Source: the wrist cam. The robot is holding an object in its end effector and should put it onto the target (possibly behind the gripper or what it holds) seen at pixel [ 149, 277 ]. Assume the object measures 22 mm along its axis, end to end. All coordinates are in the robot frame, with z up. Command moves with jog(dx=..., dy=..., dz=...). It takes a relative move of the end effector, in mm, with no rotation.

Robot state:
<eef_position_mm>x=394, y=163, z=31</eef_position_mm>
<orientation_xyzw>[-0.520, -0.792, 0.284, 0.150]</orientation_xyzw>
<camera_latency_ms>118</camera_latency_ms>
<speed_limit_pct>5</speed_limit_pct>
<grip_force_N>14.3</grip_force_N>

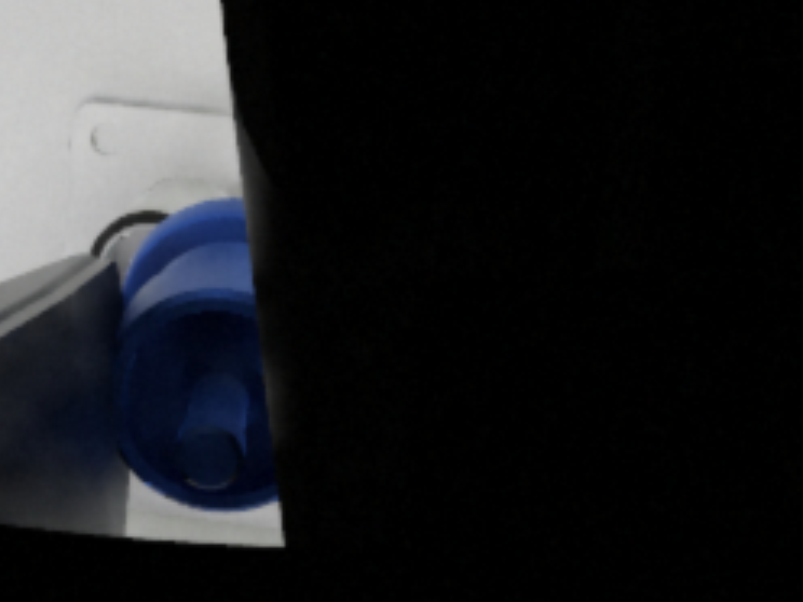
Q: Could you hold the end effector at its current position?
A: jog(dx=0, dy=0, dz=0)
